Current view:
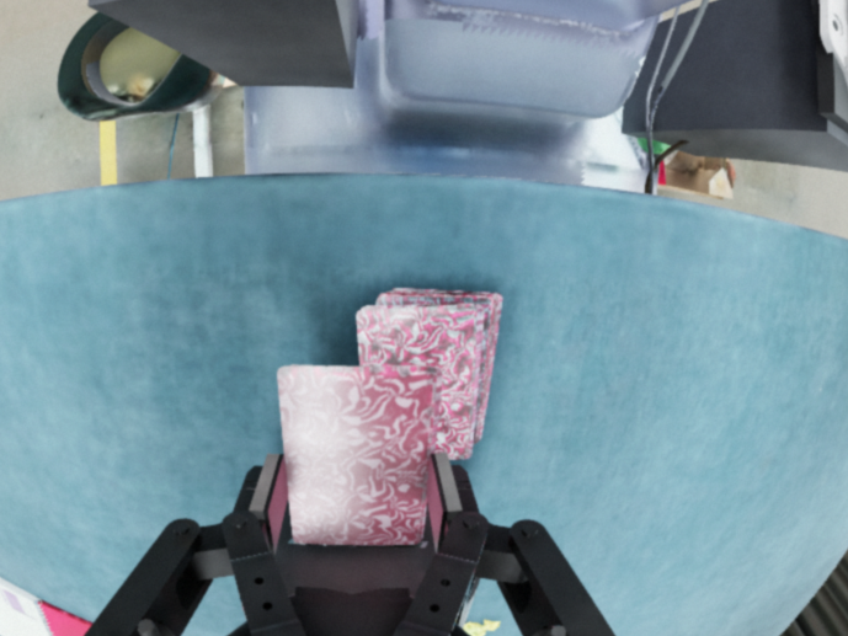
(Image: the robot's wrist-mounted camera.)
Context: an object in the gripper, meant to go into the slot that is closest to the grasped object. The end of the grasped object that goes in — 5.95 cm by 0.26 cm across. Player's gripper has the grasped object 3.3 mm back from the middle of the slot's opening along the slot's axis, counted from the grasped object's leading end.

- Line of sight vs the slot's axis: 42 deg
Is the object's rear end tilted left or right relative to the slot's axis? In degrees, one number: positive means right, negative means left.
0
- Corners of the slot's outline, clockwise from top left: [294, 538], [422, 542], [423, 547], [293, 543]
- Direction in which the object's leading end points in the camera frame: [0.02, 0.95, 0.31]
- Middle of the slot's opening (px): [358, 544]
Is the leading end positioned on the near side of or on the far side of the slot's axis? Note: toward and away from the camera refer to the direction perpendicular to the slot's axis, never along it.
Near side
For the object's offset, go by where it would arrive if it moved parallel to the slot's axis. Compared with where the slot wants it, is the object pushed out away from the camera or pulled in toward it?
Pulled in
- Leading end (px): [358, 544]
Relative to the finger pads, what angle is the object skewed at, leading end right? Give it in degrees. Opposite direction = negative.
-1
